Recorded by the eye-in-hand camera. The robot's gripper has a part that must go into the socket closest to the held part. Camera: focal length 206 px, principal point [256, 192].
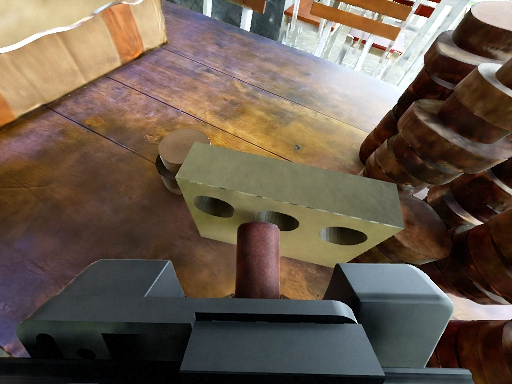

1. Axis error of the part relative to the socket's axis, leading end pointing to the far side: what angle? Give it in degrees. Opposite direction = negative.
-13

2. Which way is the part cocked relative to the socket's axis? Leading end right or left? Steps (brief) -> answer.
Leading end at [258, 224]
30 mm back along its center line: [257, 265]
If it were straight, that would be at [249, 262]
The difference has a component of 8.5 px right
At about 1.4 px/mm, that's 8.5 / 1.4 = 6.1 mm
Its rear end leans asin(6.1 / 30) = 12° that way, so its leading end points left
=> Left

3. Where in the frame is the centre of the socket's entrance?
[276, 221]

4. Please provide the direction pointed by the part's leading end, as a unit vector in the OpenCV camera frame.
[0.02, -0.93, 0.36]

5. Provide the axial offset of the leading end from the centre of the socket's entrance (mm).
5.5 mm

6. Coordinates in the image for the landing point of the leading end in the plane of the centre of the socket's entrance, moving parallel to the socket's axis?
[259, 218]
